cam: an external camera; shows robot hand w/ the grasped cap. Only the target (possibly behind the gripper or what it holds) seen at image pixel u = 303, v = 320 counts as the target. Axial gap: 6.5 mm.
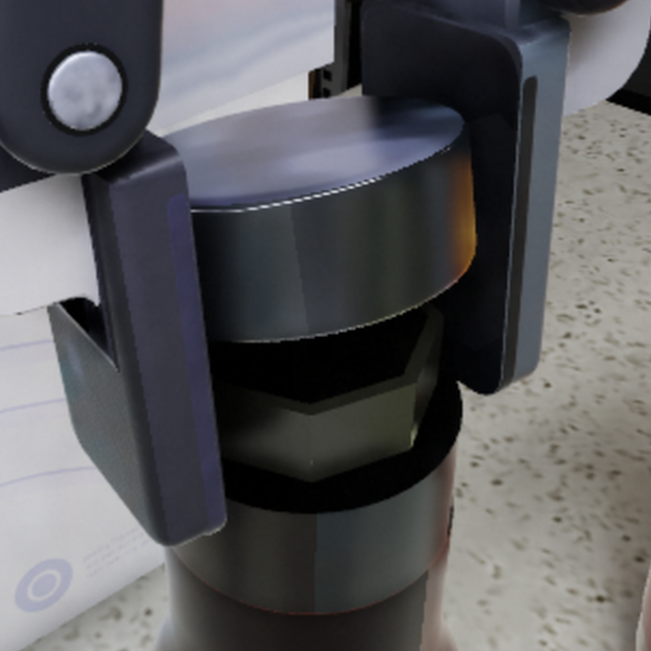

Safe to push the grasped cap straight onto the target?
Not yet. Tilt the grasped cap's tail end 7 degrees right and 13 degrees closer to the camera, pivoting on its lower end. Then guide it straight on.
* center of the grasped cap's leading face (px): (298, 268)
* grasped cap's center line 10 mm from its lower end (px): (283, 167)
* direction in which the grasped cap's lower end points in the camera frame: [0.18, 0.90, 0.40]
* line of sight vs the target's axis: 52 degrees
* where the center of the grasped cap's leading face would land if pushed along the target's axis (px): (298, 322)
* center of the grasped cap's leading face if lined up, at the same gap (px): (303, 266)
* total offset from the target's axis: 0.5 mm
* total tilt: 15 degrees
